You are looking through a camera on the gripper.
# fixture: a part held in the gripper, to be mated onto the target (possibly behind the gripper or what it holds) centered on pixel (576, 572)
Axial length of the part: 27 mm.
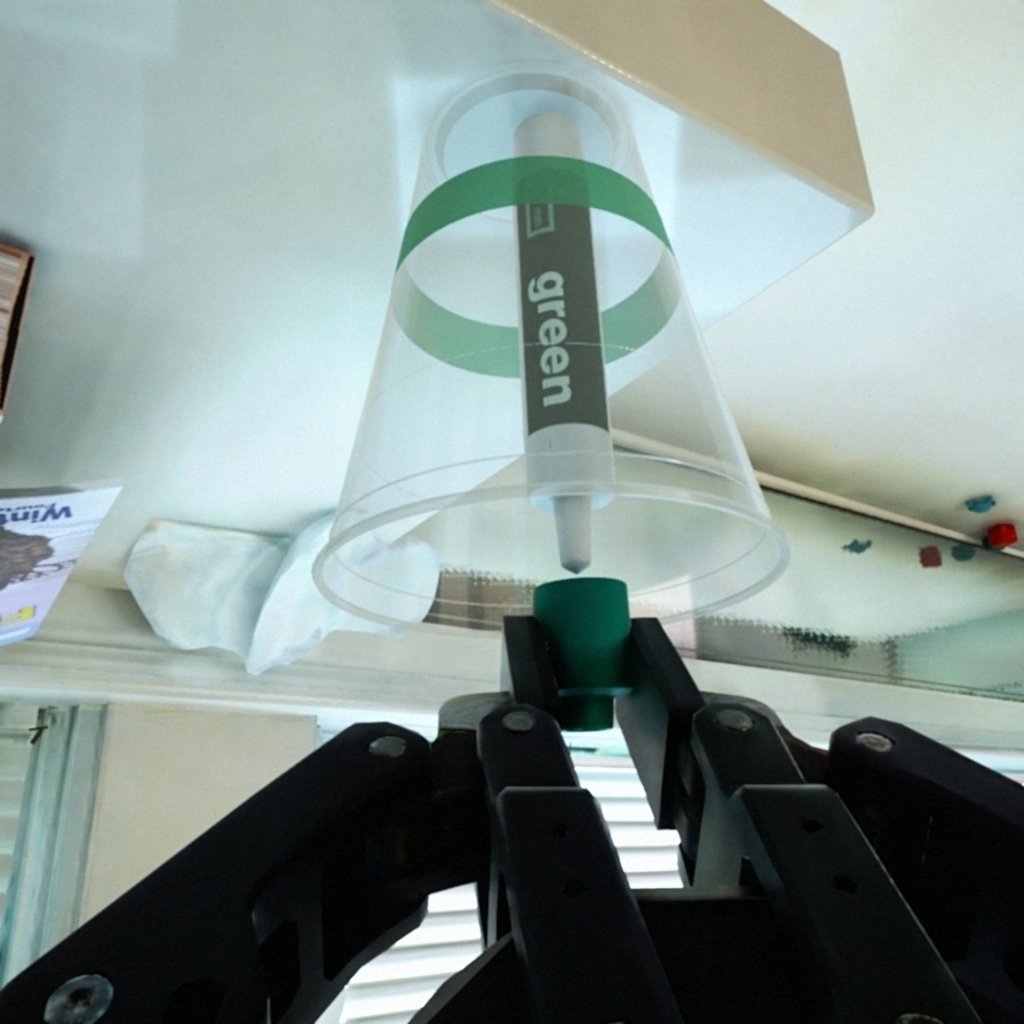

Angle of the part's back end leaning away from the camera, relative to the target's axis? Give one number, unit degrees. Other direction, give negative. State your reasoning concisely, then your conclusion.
Leading end at (579, 585)
20 mm back along its center line: (583, 690)
If it were straight, that would be at (586, 689)
The difference has a component of 1.3 px away from the camera
At about 0.98 px/mm, that's 1.3 / 0.98 = 1.3 mm
Its back end leans asin(1.3 / 20) = 4° that way, so its leading end points towards the camera
Answer: 4
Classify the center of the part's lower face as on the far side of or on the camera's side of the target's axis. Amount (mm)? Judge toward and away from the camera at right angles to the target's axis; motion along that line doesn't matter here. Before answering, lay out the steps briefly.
Leading end at (579, 585), target at (576, 572)
Gap along the axis ≈ 2.3 mm
Pushed straight on, it lands at (578, 574)
Its miss has a component of 2.6 px away from the camera
Scale that way ≈ 1.58 px/mm
Offset = 2.6 / 1.58 = 1.6 mm
Answer: far side, 1.6 mm
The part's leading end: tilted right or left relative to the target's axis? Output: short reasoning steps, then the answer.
Leading end at (579, 585)
20 mm back along its center line: (583, 690)
If it were straight, that would be at (586, 689)
The difference has a component of 2.9 px left
At about 5.42 px/mm, that's 2.9 / 5.42 = 0.5 mm
Its back end leans asin(0.5 / 20) = 1° that way, so its leading end points right
Answer: right
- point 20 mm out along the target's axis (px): (583, 675)
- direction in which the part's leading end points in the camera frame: [-0.01, -0.95, 0.31]
